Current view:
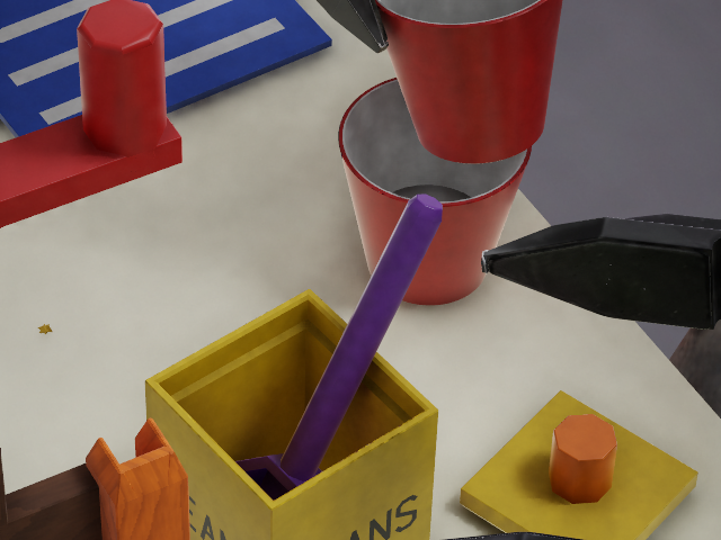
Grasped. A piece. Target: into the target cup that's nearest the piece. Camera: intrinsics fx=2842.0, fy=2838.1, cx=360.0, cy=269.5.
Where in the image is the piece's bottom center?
[481, 127]
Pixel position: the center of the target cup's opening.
[435, 137]
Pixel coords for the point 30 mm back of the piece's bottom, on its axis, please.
[471, 36]
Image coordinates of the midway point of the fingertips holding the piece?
[479, 17]
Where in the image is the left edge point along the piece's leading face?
[416, 131]
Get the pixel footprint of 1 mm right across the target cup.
3.6
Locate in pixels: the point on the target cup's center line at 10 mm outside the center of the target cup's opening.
[436, 111]
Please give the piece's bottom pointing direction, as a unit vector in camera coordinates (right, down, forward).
[0.11, 0.80, 0.60]
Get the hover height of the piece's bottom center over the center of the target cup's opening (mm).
6.5 mm
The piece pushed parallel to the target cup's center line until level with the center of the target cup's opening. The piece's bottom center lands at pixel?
[479, 144]
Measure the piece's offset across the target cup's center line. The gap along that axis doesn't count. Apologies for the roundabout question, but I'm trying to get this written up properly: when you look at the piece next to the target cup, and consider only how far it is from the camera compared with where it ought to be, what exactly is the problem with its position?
It's too close to the camera
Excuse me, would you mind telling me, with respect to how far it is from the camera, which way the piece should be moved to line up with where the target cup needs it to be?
Farther from the camera
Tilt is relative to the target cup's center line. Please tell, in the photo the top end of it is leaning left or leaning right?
left
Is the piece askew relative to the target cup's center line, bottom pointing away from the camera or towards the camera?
Towards
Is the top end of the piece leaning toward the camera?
No
